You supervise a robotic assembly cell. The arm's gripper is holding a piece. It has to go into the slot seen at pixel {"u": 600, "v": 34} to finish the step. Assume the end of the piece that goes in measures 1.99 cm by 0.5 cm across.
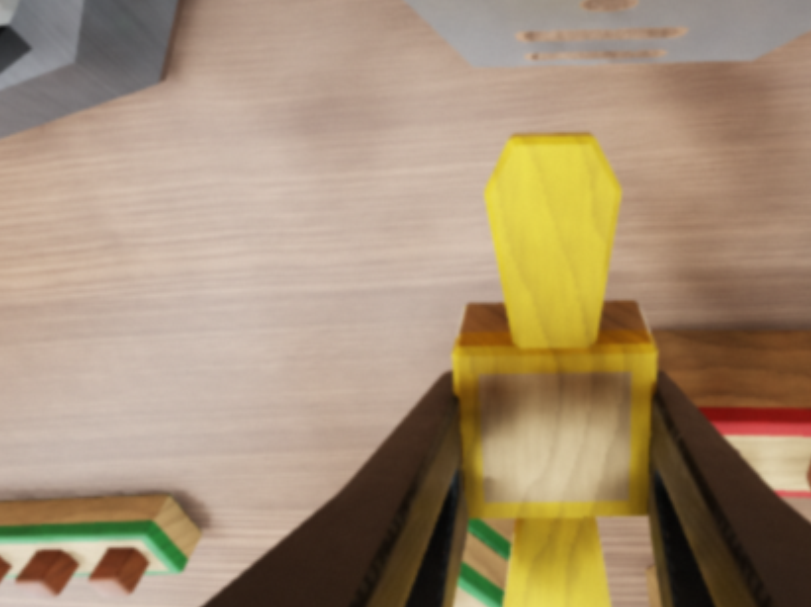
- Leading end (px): x=551, y=134
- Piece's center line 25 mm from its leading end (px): x=553, y=294
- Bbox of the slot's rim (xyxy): [524, 27, 680, 41]
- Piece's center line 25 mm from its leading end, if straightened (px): x=554, y=308
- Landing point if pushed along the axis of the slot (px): x=550, y=42
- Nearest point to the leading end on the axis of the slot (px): x=601, y=132
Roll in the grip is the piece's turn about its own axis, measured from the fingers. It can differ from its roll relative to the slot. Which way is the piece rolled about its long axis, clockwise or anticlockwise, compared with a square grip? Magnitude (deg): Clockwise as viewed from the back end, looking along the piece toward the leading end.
Clockwise, 2°
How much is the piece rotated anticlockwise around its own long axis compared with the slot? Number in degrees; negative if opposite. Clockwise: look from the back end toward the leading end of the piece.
-3
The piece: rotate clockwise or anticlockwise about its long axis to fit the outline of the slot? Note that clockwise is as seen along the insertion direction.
Anticlockwise
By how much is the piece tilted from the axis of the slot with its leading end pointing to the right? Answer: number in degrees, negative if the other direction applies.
+1
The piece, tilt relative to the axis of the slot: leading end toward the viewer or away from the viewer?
Toward
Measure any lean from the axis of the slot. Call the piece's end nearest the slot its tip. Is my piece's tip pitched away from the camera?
No.
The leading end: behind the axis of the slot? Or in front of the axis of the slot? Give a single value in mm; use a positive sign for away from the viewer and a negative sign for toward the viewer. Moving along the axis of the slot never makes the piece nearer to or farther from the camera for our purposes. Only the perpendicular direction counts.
+3.7
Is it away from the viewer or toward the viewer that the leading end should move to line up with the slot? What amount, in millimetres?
Toward, 3.7 mm
